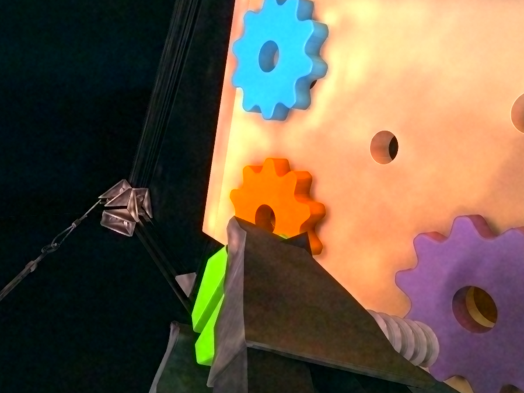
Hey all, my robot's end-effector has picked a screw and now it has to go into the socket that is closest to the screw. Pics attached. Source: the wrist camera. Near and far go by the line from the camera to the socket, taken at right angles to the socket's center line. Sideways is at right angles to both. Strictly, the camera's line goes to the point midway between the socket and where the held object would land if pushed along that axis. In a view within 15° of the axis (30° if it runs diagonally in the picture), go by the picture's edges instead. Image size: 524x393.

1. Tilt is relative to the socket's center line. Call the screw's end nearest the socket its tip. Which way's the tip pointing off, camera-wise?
Toward the camera.
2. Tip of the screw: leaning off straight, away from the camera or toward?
Toward
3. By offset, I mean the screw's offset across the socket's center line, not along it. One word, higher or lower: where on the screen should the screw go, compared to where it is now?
higher
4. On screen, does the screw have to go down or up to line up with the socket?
Up
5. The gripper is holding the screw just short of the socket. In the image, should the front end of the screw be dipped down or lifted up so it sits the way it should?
up
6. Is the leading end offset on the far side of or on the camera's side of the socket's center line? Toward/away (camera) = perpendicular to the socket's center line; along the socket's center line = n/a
Far side
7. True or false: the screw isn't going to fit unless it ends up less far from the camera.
True
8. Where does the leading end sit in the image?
x=425, y=345
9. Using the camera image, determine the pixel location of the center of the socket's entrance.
x=473, y=309
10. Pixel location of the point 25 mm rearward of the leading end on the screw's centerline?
x=347, y=328
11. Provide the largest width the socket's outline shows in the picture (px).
51
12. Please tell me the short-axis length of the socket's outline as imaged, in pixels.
40
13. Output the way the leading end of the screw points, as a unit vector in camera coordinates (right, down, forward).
[0.88, 0.29, 0.38]
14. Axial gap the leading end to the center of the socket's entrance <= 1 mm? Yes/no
No
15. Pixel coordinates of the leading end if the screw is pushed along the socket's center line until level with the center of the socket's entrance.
x=471, y=326
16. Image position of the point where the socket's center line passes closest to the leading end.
x=427, y=326
